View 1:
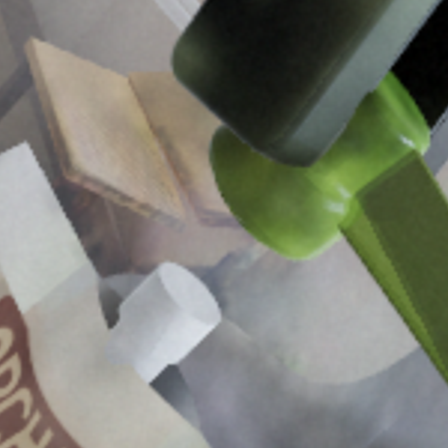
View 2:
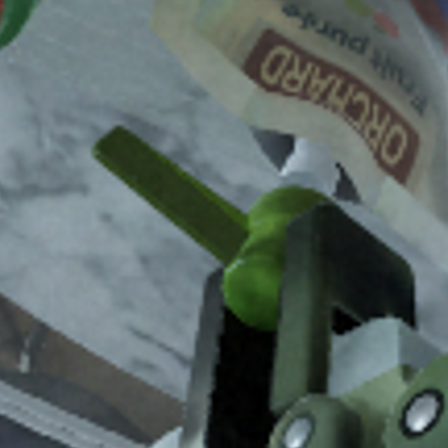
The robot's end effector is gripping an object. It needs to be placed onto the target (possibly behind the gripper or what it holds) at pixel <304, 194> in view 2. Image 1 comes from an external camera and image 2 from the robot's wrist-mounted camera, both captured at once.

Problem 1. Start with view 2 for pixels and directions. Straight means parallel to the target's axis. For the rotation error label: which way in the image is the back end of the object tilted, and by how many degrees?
Left, 8°
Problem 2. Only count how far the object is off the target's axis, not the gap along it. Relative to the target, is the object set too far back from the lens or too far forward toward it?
Too far forward toward the lens, 3 mm.
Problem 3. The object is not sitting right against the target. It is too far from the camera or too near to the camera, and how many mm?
Too near to the camera, by 3 mm.
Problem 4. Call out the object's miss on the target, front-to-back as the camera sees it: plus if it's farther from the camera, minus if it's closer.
-3 mm
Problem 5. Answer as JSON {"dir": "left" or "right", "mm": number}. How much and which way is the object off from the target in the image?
{"dir": "right", "mm": 2}
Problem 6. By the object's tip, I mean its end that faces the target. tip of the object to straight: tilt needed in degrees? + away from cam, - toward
-4°
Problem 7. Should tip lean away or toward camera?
toward
